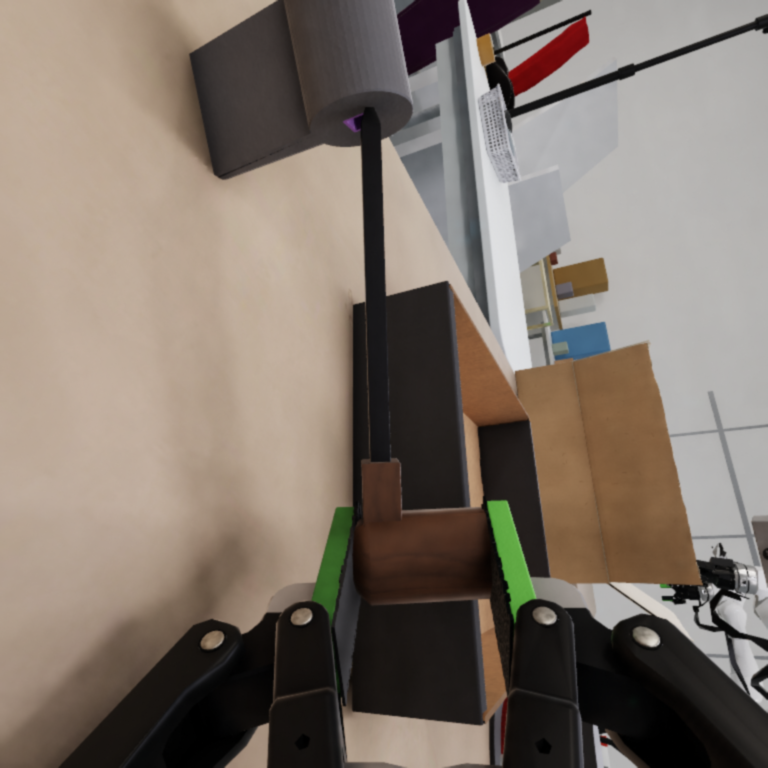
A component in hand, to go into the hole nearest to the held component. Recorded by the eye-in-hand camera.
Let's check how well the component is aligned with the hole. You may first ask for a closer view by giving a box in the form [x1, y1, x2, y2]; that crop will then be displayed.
[260, 80, 450, 270]
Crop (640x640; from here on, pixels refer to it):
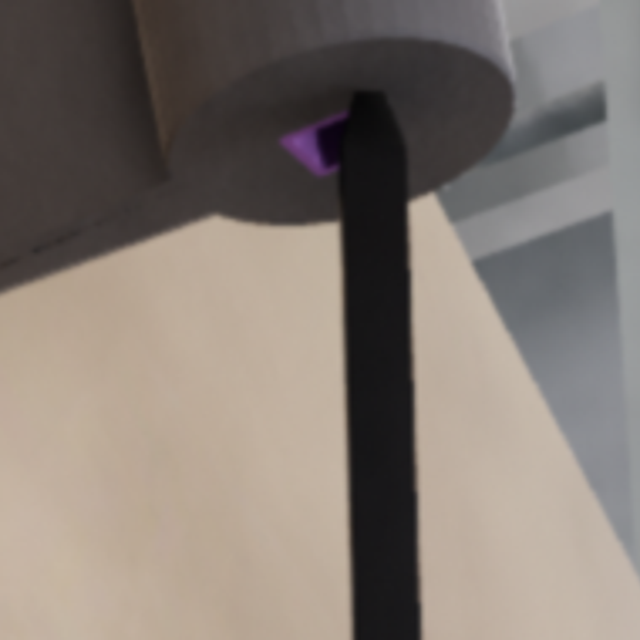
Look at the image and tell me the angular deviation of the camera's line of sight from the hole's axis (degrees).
64°
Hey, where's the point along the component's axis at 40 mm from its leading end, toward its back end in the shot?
[382, 538]
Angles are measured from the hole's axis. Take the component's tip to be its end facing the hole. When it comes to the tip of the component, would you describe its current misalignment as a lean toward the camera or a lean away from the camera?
Away
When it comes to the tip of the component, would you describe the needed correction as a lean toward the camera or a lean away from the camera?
Toward
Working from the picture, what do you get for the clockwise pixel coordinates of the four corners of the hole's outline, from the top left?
[290, 140], [363, 110], [393, 142], [323, 170]
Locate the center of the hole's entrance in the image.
[342, 141]
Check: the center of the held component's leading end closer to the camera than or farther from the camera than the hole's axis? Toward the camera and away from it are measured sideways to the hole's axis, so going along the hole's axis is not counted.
Closer
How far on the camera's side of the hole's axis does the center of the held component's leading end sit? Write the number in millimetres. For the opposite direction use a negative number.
8
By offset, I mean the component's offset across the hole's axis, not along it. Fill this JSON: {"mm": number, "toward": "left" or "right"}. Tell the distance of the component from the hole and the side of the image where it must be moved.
{"mm": 3, "toward": "left"}
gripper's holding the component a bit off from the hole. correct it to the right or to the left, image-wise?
to the left
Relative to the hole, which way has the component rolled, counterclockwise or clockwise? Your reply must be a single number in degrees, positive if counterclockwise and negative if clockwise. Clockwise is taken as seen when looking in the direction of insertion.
-25
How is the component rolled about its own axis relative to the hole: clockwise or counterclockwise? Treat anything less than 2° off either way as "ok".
Clockwise
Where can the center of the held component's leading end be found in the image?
[369, 97]
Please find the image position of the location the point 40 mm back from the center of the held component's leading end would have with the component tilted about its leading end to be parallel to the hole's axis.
[454, 540]
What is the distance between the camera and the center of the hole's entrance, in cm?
17.6 cm
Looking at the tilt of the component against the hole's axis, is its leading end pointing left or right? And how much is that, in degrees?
Right, 9°
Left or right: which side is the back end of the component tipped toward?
Left
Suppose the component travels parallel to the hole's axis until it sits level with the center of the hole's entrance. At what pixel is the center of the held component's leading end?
[368, 91]
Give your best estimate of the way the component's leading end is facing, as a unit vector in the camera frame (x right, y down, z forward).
[-0.03, -1.00, 0.03]
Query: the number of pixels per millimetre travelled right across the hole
10.6
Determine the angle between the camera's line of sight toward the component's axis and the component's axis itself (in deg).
59°
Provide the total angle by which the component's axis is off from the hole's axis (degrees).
10°
